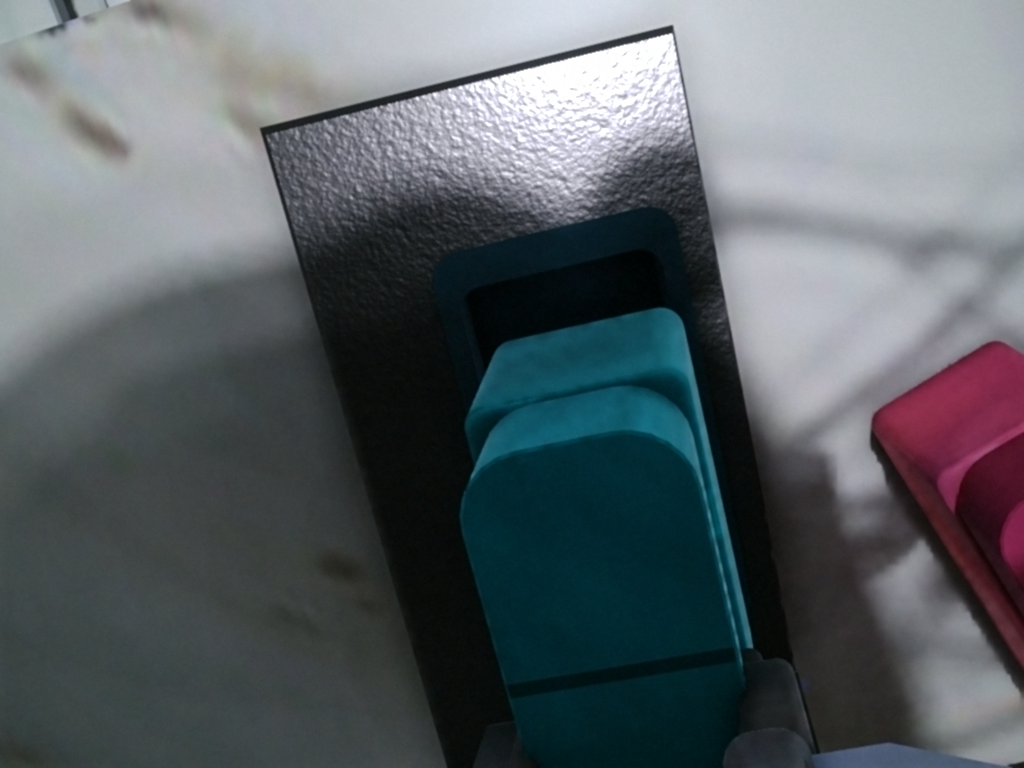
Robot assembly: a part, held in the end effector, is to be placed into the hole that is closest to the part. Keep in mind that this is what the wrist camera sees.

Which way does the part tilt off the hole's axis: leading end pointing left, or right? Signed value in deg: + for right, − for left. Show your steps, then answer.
Leading end at (624,501)
50 mm back along its center line: (620,646)
If it were straight, that would be at (658,647)
The difference has a component of 36.8 px left
At about 7.83 px/mm, that's 36.8 / 7.83 = 4.7 mm
Its back end leans asin(4.7 / 50) = 5° that way, so its leading end points right
Answer: 5
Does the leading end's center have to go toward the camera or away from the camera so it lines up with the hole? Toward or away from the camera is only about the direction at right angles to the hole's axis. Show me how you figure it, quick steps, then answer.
Leading end at (624,501), hole at (597,448)
Gap along the axis ≈ 12.0 mm
Pushed straight in, it lands at (618,477)
Its miss has a component of 32.2 px away from the camera
Scale that way ≈ 5.15 px/mm
Offset = 32.2 / 5.15 = 6.3 mm
Answer: Toward
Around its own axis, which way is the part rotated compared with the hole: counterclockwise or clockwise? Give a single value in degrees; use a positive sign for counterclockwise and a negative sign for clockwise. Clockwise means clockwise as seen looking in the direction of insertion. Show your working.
Across its leading end, its midline runs from (533,519) to (718,483)
Matched to the hole, that would run from (533,518) to (718,484)
So it's rolled about 1° counterclockwise
Answer: 1
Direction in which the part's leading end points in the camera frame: [0.11, -0.27, 0.96]
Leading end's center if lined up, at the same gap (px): (602,471)
